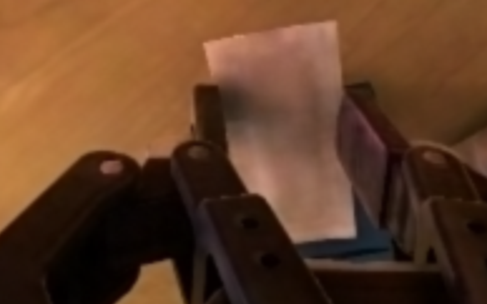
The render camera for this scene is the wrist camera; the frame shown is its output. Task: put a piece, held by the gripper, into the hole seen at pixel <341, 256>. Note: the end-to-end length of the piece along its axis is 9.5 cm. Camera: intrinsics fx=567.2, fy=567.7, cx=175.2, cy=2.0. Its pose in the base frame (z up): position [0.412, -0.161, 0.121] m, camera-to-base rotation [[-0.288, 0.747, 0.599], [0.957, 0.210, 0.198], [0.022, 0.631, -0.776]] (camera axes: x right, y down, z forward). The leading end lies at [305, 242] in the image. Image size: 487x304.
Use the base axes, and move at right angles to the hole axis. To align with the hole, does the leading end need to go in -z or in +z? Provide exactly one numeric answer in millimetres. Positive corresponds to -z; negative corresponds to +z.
0

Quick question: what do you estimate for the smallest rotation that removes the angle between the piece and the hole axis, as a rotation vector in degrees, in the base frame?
[-3, 5, 4]

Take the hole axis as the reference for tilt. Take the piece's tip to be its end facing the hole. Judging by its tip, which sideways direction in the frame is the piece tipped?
Left

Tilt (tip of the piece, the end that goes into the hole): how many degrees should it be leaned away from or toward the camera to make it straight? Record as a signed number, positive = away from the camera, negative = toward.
6°

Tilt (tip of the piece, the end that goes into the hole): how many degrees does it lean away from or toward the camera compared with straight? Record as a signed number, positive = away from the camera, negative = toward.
-6°

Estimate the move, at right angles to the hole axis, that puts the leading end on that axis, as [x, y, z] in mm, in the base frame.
[-6.2, 9.4, 0.2]

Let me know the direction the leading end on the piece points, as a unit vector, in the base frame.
[0.86, 0.49, 0.10]
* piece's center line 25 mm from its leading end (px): [297, 197]
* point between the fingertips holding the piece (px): [275, 113]
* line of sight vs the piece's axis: 33 deg
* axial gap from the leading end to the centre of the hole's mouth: 14 mm
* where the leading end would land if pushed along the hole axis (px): [310, 260]
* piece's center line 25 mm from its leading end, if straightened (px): [294, 205]
